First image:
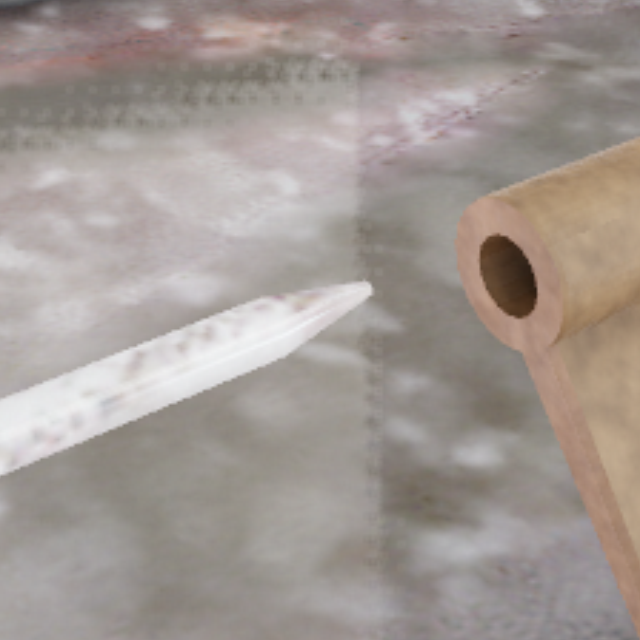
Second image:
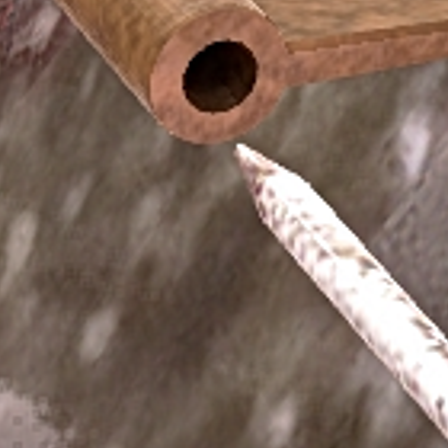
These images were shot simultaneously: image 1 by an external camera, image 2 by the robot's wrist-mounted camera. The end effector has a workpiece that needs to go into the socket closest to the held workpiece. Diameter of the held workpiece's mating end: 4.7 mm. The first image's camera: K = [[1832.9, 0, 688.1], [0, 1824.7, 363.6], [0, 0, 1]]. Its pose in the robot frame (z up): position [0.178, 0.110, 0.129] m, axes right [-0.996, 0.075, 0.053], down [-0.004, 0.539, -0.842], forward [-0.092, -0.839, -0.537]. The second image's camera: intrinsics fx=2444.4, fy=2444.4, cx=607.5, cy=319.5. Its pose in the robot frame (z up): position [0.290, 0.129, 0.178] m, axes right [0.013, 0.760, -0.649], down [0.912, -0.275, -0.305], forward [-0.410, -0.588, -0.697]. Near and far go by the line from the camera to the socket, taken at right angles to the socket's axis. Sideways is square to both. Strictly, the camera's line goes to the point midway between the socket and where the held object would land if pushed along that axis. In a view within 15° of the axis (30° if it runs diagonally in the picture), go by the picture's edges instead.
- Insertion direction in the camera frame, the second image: [-0.51, -0.51, 0.70]
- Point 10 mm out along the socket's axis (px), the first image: (410, 317)

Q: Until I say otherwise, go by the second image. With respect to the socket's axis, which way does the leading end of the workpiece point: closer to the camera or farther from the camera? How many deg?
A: Closer, 1 degree
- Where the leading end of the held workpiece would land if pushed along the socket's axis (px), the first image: (489, 239)
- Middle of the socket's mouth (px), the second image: (220, 77)
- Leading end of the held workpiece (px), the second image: (240, 151)
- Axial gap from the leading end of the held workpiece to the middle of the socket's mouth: 12.3 mm
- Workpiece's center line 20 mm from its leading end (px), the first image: (137, 380)

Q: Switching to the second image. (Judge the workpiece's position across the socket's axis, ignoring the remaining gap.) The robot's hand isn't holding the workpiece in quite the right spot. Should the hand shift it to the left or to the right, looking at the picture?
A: It should shift it to the right.

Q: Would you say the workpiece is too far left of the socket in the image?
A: Yes
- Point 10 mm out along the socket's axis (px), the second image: (266, 127)
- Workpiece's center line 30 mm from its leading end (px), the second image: (397, 334)
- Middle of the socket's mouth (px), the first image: (507, 276)
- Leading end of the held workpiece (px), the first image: (367, 288)
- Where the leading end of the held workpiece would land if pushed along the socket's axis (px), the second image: (185, 88)

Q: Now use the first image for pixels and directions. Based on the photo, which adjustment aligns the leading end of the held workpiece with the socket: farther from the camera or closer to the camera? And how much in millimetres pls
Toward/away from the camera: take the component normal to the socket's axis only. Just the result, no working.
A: Closer, 0.4 mm
